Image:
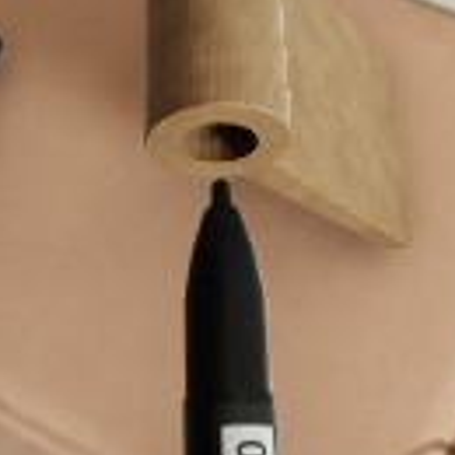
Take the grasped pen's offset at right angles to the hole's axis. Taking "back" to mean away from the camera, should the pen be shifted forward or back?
back

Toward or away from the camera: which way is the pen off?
Toward the camera

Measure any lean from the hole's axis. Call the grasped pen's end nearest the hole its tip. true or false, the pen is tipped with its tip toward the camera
true

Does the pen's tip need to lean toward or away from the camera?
It needs to lean away from the camera.

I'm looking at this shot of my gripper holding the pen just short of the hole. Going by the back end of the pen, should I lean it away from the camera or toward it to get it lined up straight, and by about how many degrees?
Toward the camera, 8.3°
